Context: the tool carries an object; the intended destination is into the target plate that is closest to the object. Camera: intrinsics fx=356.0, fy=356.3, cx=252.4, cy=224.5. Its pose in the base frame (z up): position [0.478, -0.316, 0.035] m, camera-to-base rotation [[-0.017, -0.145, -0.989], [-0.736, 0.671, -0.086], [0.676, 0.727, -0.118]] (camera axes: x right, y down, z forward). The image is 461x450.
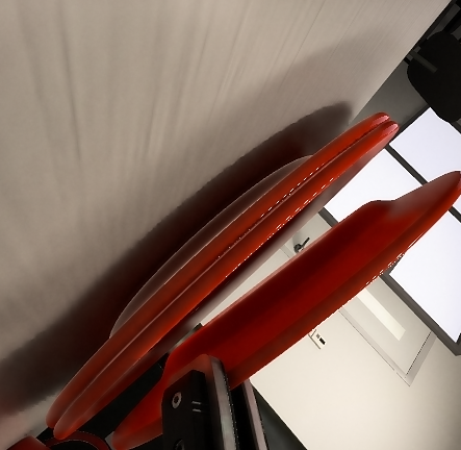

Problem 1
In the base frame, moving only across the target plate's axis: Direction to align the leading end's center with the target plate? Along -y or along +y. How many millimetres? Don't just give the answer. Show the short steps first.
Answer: Move right ≈ -13.3 mm, along [0.00, -1.00, 0.00]
Move farther from the camera ≈ -9.0 mm, along [-1.00, 0.00, 0.00]
y: -13.3 × -1.0 + -9.0 × 0.0 = 13.3 mm
So: 13.3 mm +y

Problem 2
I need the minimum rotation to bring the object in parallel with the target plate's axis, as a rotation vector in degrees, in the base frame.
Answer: [6, 0, 0]

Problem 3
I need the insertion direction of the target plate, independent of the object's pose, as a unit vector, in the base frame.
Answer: [0.00, 0.00, -1.00]

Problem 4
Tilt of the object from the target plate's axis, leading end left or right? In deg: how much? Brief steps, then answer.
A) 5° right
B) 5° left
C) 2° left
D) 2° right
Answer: Leading end at (270, 275)
20 mm back along its center line: (288, 298)
If it were straight, that would be at (290, 297)
The difference has a component of 2.8 px left
At about 1.45 px/mm, that's 2.8 / 1.45 = 1.9 mm
Its rear end leans asin(1.9 / 20) = 5° that way, so its leading end points right
So: A

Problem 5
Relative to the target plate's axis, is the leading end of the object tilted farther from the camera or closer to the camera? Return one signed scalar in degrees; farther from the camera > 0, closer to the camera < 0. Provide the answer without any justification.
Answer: 0

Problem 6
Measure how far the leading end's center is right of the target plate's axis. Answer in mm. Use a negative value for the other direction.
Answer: +13.3

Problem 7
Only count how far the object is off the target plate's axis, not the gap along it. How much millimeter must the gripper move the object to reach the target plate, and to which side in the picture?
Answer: 13.3 mm to the left
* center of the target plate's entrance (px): (244, 276)
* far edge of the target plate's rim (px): (249, 276)
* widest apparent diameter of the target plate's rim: 435 px
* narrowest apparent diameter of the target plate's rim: 16 px
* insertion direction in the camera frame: [-0.68, -0.73, 0.12]
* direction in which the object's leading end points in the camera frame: [-0.60, -0.79, 0.13]
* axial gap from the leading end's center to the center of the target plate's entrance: 11.6 mm
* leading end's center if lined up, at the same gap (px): (256, 288)
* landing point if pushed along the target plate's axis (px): (259, 263)
